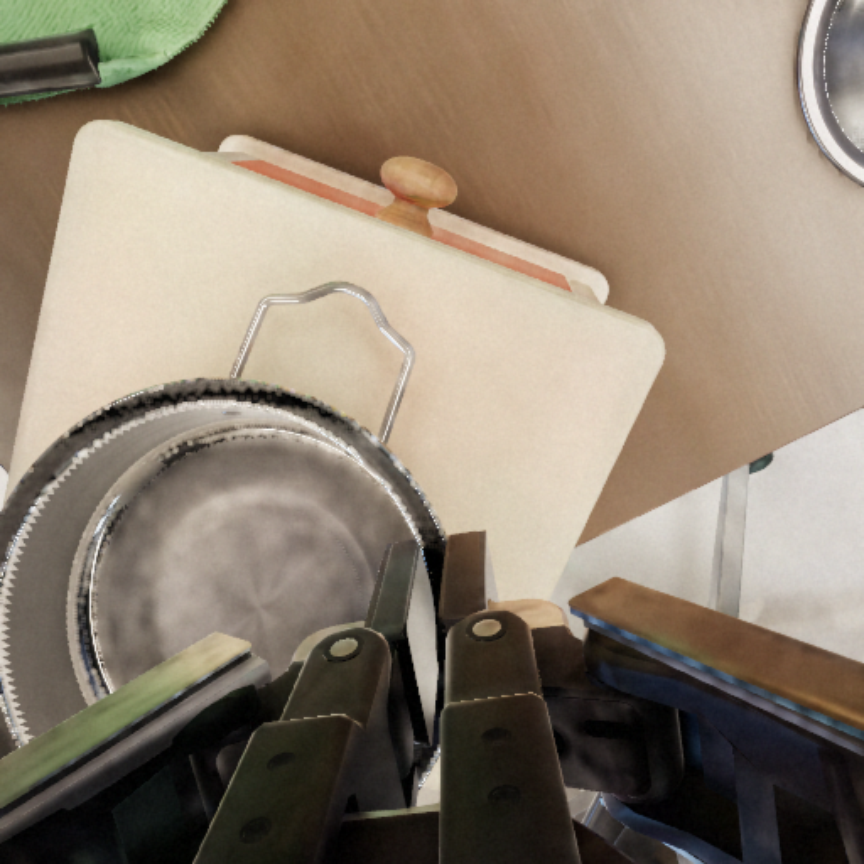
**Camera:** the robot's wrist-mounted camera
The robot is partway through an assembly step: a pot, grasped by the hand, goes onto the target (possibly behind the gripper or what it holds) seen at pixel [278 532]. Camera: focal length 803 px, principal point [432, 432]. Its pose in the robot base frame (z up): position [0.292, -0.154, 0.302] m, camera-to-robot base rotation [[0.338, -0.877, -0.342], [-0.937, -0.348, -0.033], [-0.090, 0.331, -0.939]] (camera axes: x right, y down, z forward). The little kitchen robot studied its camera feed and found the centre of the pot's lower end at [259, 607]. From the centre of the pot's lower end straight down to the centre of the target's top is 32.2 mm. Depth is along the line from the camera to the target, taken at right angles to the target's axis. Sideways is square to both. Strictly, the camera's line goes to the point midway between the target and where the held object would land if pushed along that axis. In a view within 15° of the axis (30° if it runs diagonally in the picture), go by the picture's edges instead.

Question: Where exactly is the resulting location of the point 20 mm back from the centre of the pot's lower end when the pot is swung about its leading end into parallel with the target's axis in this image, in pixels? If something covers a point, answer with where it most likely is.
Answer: [231, 659]
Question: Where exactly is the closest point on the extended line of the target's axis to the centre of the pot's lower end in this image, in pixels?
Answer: [240, 595]
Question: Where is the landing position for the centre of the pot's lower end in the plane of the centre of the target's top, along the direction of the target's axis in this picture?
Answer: [294, 543]
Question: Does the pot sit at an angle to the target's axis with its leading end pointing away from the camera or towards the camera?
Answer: away
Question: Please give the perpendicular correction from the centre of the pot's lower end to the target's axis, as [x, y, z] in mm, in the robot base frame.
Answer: [1.4, 5.0, 0.0]
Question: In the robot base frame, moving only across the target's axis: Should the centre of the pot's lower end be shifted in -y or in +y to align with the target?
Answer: +y
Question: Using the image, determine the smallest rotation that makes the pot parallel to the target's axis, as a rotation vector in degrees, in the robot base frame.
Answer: [9, -21, 0]
